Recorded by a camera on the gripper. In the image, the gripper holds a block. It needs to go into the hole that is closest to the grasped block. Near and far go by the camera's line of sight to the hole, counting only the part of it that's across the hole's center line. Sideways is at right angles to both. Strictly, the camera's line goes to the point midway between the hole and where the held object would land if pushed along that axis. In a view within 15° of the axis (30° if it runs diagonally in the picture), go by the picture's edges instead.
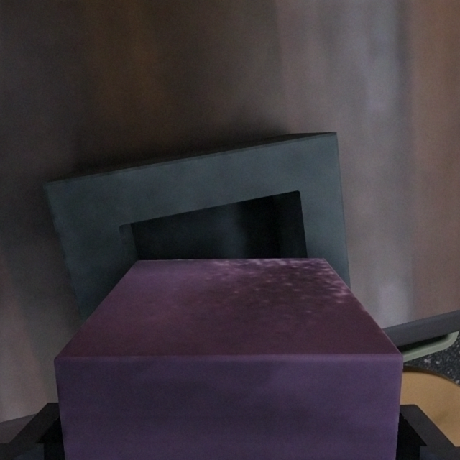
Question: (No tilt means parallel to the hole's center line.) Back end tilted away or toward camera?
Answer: toward
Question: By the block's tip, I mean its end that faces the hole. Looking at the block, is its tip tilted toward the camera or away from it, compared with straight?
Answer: away
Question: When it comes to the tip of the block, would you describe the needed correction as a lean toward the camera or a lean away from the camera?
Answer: Toward
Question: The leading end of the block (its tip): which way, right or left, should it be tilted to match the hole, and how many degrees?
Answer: Left, 10.1°
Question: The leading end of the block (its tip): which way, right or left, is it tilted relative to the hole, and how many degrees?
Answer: Right, 10.1°
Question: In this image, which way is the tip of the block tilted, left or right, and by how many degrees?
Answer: Right, 10.1 degrees
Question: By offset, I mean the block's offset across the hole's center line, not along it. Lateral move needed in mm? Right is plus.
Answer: 4.3 mm
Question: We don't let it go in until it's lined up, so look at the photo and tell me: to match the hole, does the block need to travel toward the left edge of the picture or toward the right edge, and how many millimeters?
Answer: Toward the right edge, 4.3 mm
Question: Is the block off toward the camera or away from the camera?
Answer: away from the camera
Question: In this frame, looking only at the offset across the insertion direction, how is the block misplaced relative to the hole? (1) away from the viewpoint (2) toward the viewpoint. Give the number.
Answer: 1
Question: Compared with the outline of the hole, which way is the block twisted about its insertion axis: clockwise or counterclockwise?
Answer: It's twisted clockwise.
